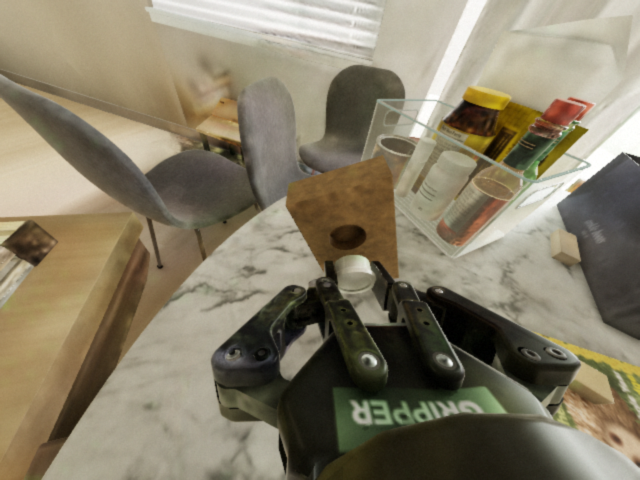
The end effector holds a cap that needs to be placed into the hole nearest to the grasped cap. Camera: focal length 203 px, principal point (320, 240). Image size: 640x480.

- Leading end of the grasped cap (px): (351, 265)
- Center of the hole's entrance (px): (347, 238)
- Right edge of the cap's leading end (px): (369, 263)
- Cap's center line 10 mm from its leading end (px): (353, 275)
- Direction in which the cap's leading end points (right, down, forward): [-0.02, -0.76, 0.65]
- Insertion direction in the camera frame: [-0.02, -0.75, 0.67]
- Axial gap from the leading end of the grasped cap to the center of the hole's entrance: 17.1 mm
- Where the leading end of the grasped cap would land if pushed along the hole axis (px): (349, 248)
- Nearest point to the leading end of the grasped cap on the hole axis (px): (349, 254)
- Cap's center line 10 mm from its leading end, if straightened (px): (353, 275)
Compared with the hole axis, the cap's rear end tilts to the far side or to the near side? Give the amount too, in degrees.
1.1 degrees to the far side
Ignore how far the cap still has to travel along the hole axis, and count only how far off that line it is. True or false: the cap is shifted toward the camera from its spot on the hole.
False
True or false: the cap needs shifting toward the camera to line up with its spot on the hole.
True
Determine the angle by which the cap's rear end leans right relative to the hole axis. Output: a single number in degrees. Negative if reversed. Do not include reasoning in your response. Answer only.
-0.3
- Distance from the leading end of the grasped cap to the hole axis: 14.3 mm
